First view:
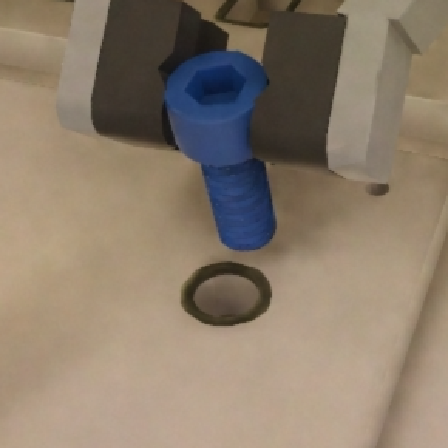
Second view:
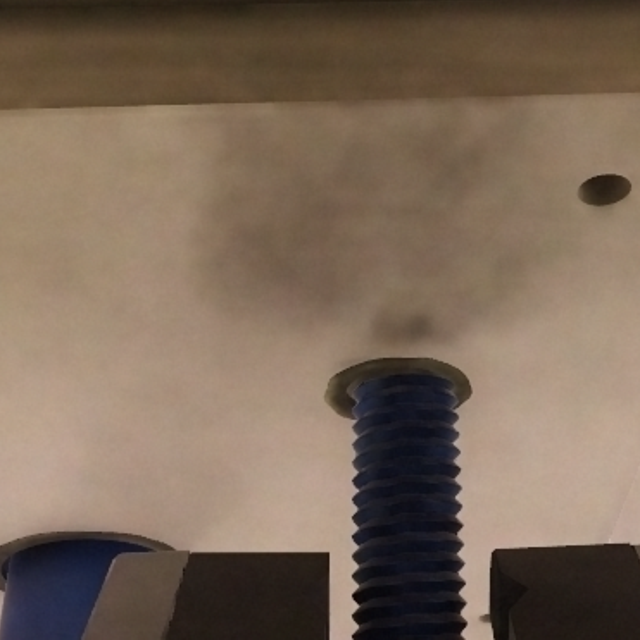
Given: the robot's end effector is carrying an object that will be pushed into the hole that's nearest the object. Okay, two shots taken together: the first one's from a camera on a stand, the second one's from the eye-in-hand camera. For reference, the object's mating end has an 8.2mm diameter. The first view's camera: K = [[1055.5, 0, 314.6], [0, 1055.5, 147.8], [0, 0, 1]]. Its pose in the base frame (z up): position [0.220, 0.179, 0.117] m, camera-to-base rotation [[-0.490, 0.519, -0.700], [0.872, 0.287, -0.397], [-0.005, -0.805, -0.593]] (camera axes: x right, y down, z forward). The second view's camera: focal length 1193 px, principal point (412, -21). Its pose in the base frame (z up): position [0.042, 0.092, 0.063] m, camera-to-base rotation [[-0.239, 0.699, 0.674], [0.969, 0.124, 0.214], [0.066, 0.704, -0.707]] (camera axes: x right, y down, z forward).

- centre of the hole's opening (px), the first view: (226, 293)
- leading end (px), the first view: (248, 230)
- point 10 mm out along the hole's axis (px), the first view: (221, 237)
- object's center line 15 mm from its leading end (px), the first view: (232, 158)
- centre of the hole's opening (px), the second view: (397, 392)
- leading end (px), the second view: (405, 388)
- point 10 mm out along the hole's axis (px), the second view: (405, 511)
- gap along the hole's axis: 4 mm
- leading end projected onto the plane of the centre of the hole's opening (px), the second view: (402, 341)
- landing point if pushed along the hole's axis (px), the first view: (249, 252)
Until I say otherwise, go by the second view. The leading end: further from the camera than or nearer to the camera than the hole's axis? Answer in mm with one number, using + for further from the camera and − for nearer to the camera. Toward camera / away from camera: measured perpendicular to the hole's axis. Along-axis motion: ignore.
-9
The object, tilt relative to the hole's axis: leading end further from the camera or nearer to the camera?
nearer
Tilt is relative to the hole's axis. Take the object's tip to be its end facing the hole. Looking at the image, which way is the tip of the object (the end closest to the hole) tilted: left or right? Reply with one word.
right
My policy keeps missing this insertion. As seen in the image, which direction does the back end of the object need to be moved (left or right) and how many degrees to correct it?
Right, 2 degrees
